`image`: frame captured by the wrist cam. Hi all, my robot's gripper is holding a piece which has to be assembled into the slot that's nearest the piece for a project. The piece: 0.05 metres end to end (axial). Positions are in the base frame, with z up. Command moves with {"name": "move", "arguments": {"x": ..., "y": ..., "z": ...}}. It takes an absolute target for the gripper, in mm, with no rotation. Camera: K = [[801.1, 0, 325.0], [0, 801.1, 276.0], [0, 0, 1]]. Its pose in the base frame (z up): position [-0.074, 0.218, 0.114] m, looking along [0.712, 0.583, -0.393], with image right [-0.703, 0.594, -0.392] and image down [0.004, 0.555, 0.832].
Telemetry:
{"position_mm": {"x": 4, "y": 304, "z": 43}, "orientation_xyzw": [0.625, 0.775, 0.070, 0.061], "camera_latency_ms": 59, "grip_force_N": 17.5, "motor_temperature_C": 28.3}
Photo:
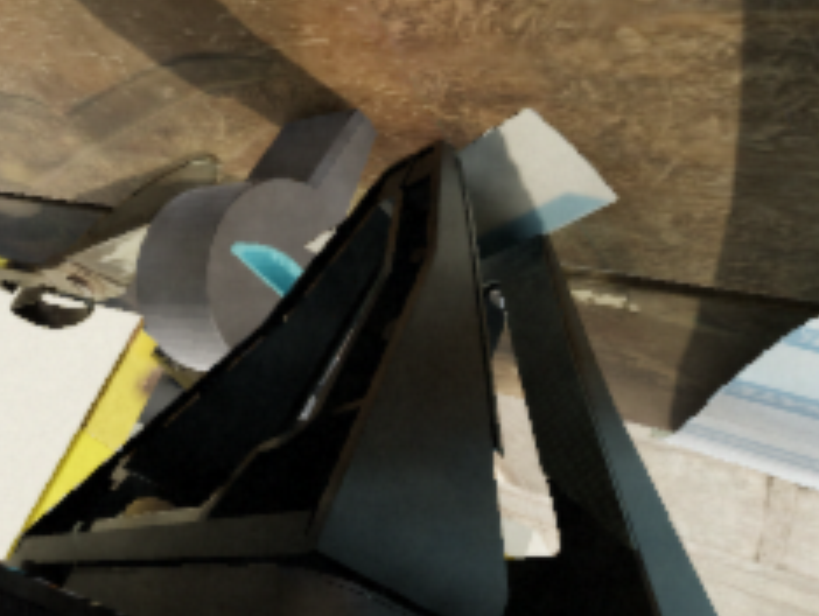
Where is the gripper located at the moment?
{"x": 4, "y": 304, "z": 43}

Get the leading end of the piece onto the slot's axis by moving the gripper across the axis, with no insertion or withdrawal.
{"name": "move", "arguments": {"x": 4, "y": 312, "z": 38}}

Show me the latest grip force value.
17.5 N
